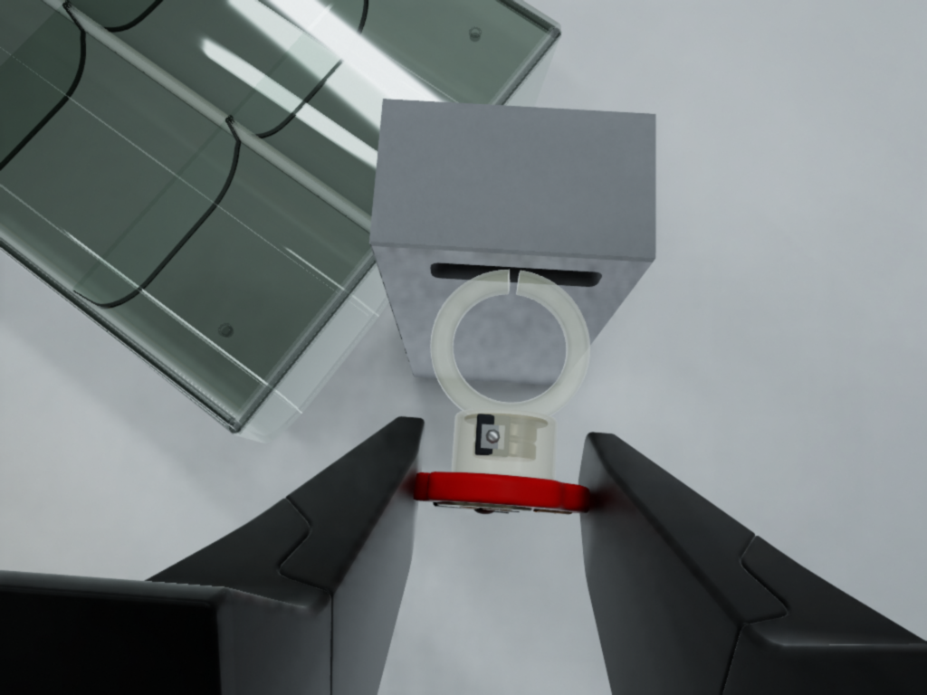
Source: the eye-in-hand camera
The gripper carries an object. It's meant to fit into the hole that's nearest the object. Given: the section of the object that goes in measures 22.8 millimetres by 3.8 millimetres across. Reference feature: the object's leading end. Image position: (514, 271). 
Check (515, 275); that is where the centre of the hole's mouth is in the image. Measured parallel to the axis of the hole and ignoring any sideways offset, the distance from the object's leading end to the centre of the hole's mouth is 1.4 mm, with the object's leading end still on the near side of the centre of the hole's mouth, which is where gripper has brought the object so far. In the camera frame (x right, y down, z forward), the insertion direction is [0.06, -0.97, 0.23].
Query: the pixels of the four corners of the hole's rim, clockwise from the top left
(429, 262), (604, 272), (595, 287), (431, 277)
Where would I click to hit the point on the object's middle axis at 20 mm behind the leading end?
(506, 406)
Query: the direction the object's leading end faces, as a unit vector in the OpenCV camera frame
[0.07, -0.97, 0.23]
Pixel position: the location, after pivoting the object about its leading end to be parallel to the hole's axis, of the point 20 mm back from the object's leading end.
(507, 406)
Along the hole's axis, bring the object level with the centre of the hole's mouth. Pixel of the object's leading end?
(514, 263)
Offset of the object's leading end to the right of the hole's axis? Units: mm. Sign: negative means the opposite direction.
-0.2
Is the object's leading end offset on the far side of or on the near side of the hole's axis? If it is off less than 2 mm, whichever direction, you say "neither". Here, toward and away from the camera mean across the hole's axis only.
Near side
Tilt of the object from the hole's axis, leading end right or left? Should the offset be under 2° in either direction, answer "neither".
neither
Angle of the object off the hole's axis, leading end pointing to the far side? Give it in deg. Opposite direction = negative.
0
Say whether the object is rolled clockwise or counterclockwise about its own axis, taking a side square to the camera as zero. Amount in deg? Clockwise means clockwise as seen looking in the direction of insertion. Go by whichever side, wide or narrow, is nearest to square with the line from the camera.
3° clockwise
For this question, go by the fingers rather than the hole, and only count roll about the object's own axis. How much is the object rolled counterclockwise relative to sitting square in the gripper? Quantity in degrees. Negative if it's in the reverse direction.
1
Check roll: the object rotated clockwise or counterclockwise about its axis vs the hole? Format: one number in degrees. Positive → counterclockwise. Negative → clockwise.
0
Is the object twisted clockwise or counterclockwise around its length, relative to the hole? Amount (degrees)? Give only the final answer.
0°
